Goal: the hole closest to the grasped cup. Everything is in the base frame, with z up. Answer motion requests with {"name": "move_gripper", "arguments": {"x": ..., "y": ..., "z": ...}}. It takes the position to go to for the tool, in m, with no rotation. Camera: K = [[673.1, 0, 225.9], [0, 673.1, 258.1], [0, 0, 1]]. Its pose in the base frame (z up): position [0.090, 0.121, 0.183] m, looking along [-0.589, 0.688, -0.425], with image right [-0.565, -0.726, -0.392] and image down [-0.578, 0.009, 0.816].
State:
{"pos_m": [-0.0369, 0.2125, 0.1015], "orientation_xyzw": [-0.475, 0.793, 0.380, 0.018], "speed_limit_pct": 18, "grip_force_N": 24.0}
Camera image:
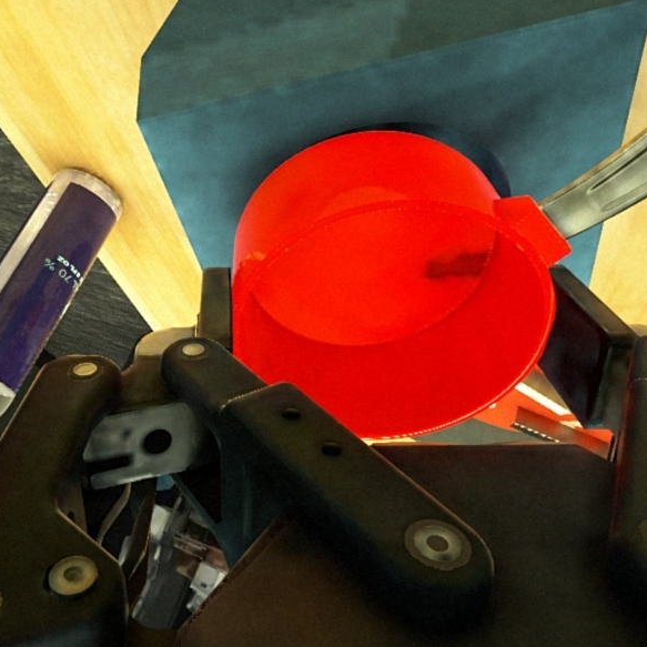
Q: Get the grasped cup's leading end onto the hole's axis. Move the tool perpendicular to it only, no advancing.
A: {"name": "move_gripper", "arguments": {"x": -0.0419, "y": 0.2106, "z": 0.1002}}

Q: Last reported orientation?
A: [-0.475, 0.793, 0.380, 0.018]
